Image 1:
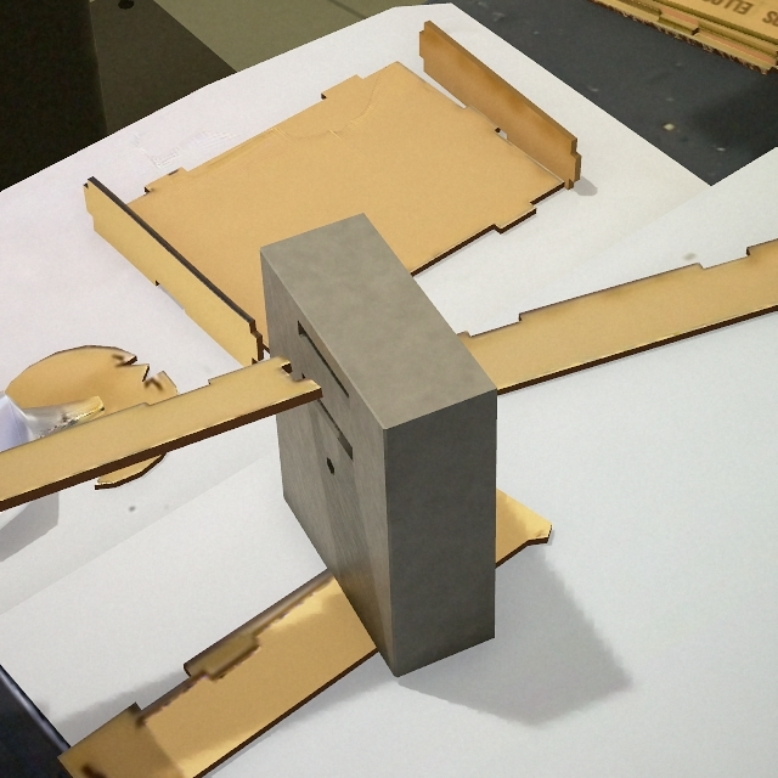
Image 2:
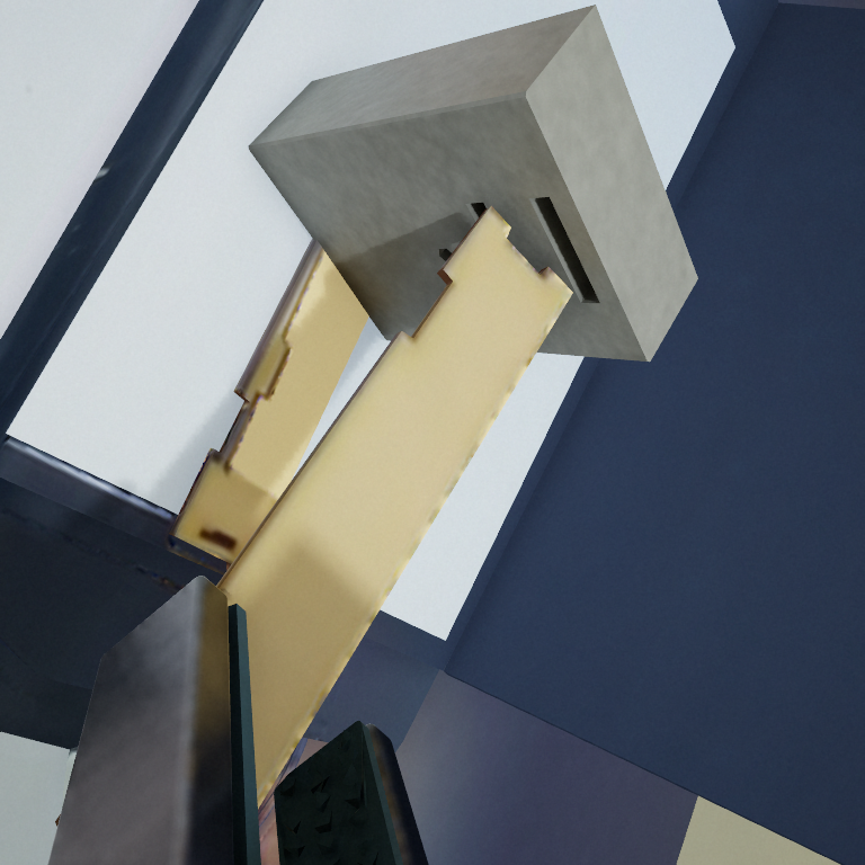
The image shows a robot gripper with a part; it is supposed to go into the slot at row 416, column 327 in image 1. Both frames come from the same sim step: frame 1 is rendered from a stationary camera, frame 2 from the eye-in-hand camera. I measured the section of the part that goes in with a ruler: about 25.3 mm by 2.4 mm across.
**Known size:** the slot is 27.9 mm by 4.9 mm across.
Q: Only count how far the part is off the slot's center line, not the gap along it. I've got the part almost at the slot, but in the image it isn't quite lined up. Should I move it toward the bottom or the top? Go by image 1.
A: bottom

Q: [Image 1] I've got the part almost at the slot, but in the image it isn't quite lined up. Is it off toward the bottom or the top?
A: top

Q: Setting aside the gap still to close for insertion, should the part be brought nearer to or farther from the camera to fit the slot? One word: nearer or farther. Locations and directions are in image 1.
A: farther

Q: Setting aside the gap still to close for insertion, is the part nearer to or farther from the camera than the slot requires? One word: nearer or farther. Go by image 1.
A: nearer

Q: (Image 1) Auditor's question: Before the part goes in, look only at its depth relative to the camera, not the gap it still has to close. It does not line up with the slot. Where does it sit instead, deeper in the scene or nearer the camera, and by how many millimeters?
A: Nearer the camera, 5.9 mm
